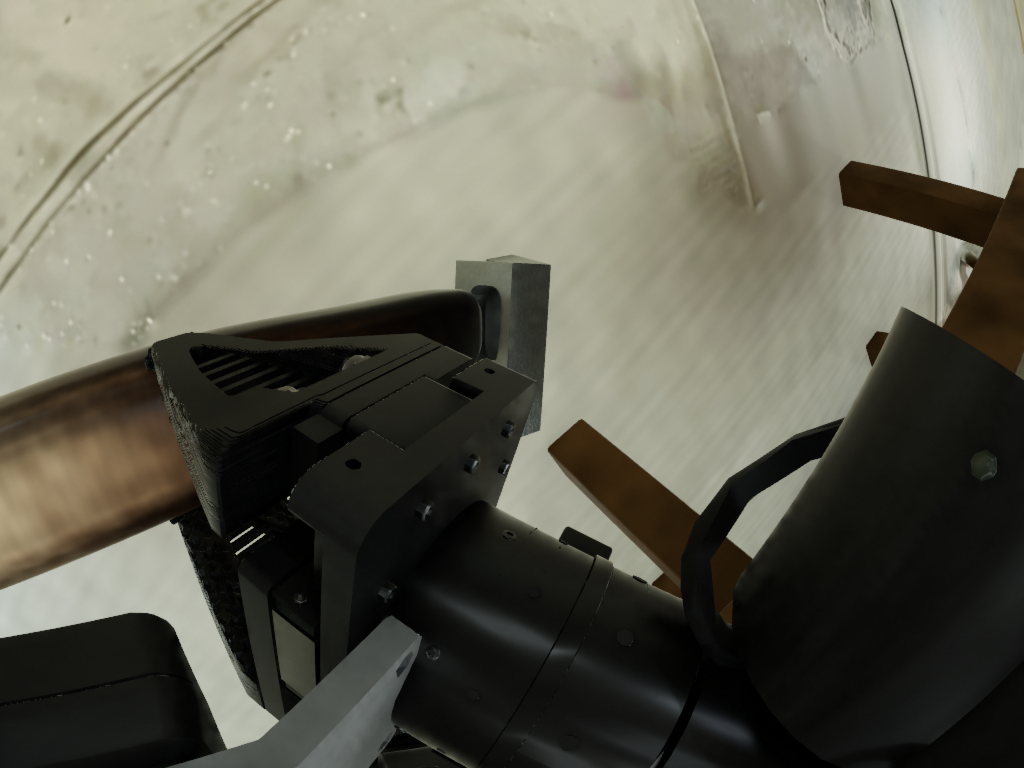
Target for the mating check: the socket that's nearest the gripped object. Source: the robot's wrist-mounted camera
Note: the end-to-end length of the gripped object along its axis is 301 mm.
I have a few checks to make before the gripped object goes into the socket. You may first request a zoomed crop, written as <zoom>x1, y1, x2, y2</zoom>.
<zoom>380, 220, 550, 390</zoom>
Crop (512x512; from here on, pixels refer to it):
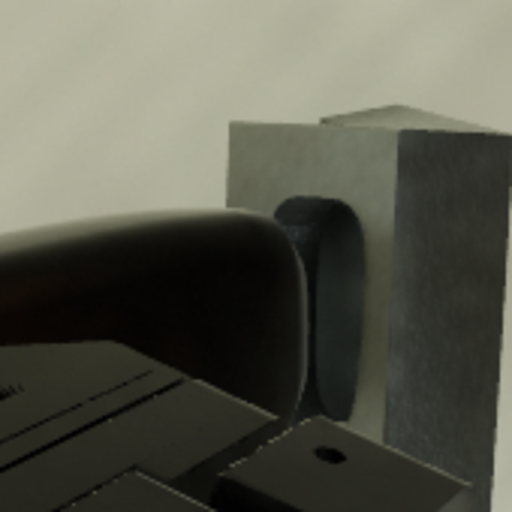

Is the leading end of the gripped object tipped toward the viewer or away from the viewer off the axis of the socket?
away

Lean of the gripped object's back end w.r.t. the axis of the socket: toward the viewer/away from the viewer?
toward

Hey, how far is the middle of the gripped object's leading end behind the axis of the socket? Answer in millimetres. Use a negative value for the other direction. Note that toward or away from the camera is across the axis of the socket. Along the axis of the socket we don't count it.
-2.2

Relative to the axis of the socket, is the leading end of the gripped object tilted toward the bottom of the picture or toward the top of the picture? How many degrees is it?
8 degrees up

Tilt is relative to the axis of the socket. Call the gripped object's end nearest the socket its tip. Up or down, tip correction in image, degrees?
Down 8°
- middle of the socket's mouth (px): (310, 317)
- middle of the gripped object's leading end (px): (275, 319)
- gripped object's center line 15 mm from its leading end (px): (217, 337)
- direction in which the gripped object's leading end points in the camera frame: [0.55, -0.28, 0.79]
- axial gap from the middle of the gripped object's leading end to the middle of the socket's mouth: 10.5 mm
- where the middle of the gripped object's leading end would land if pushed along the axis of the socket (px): (319, 315)
